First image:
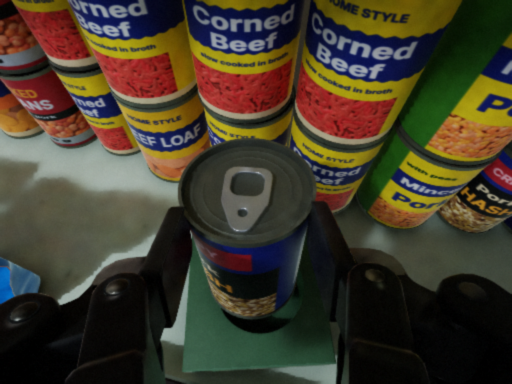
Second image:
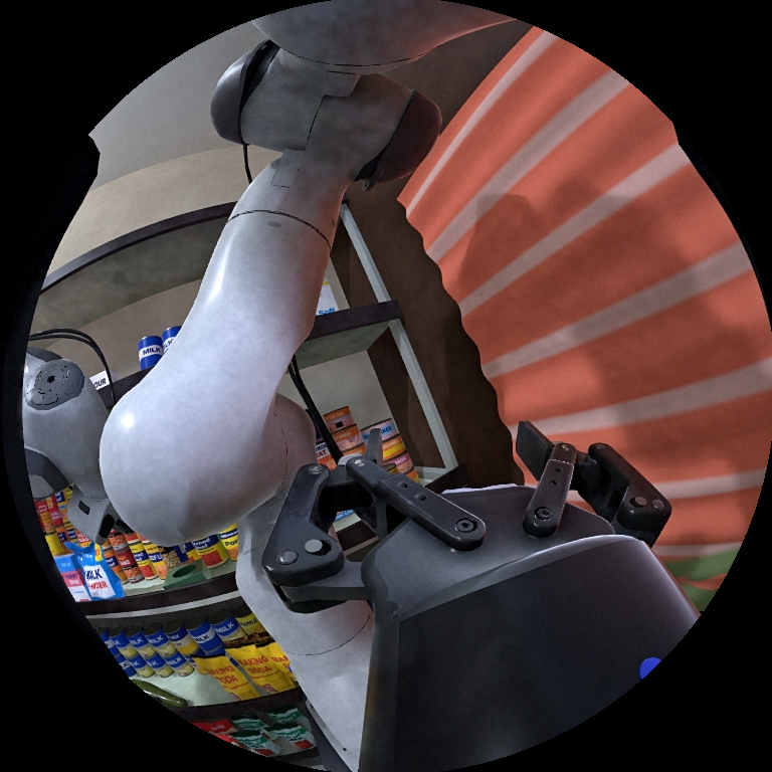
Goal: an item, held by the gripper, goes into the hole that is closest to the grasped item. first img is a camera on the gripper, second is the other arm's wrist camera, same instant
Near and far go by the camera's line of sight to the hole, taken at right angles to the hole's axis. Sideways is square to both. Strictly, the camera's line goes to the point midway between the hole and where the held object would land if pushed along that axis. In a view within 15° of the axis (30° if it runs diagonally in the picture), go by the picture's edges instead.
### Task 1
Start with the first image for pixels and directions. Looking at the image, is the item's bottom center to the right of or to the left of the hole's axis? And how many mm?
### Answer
Left, 4 mm

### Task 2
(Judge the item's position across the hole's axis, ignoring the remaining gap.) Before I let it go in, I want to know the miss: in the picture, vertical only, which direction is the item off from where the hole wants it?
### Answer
Up

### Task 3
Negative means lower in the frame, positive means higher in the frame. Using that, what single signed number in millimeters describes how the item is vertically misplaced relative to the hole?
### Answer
+3 mm

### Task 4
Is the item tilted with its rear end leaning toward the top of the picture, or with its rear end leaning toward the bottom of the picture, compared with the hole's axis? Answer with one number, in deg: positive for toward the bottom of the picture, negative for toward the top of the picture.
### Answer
-8

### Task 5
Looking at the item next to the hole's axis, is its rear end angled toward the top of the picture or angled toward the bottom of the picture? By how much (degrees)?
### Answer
Up, 8°
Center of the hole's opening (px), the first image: (259, 285)
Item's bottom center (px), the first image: (252, 273)
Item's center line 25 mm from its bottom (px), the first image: (251, 253)
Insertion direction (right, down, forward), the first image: [0.01, 0.53, 0.85]
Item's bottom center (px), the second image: (178, 564)
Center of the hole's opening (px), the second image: (184, 571)
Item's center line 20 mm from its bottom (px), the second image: (173, 554)
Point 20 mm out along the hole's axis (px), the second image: (179, 561)
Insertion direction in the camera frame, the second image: [0.37, 0.93, -0.07]
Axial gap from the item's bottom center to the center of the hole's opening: 15 mm
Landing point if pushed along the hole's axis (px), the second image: (182, 571)
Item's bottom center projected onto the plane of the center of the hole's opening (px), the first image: (252, 280)
